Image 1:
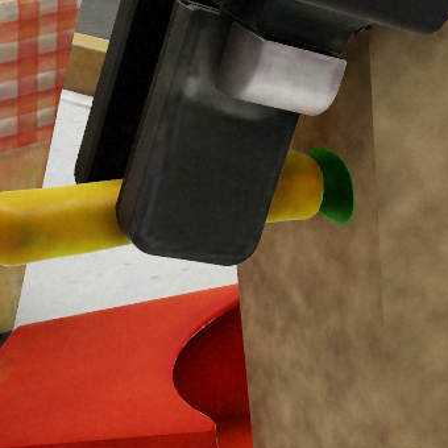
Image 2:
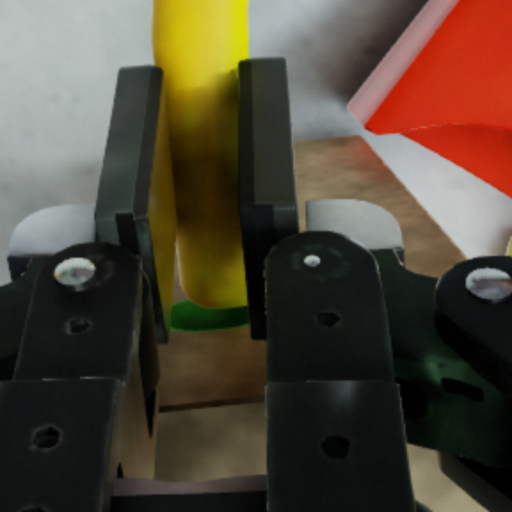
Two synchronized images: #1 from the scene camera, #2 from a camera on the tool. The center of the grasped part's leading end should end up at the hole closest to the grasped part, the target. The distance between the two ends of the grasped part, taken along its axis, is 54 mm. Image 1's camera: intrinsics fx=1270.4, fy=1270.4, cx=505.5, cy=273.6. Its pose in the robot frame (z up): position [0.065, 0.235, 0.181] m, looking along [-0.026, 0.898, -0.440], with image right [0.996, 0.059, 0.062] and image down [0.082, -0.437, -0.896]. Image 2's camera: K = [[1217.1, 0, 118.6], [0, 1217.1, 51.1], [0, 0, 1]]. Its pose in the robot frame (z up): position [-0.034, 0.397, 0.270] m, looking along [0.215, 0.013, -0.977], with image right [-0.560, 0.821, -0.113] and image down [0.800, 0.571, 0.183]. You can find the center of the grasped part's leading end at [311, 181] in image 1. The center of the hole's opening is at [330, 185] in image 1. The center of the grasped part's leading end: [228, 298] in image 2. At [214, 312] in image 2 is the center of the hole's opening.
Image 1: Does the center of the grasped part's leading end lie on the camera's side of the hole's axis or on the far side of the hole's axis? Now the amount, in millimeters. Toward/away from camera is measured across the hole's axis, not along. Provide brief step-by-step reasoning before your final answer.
Image 1: leading end at [311, 181], hole at [330, 185]
Image 2: leading end at [228, 298], hole at [214, 312]
Let g be the gap along the axis, d the offset away from image 1's camera, and s the offset downward in image 1
s ≈ -1.3 mm
In image 1 it looks 2.9 mm out along the axis: 0.89 g + 0.46 d = 2.9
In image 2 it looks 2.3 mm across the axis (right is positive): 0.93 d - 0.36 s = 2.3
Solving: g = 2.2 mm, d = 2.0 mm
Answer: Far side, 2.0 mm
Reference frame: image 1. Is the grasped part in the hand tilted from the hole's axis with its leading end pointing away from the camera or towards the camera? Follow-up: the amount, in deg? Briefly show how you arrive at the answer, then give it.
If it were straight, the grasped part would be seen about 63° from end-on
It's seen about 62° from end-on
Its back end leans 63 - 62 = 1° towards the camera, so its leading end points away from the camera
Answer: Away, 1°
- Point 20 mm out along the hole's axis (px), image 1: [221, 208]
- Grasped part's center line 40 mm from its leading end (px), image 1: [77, 215]
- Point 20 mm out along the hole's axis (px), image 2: [201, 183]
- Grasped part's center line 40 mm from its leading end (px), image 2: [204, 35]
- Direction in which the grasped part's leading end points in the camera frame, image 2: [0.10, 0.97, 0.22]
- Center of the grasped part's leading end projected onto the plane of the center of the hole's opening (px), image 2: [229, 313]
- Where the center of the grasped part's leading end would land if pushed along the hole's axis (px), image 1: [323, 178]
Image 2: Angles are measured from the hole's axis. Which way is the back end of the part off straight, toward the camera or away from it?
Toward the camera, by 3°.
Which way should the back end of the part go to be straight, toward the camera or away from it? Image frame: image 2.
Away from the camera, by 3°.
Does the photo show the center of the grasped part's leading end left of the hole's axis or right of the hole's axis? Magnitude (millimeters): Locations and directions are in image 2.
Right, 2.3 mm
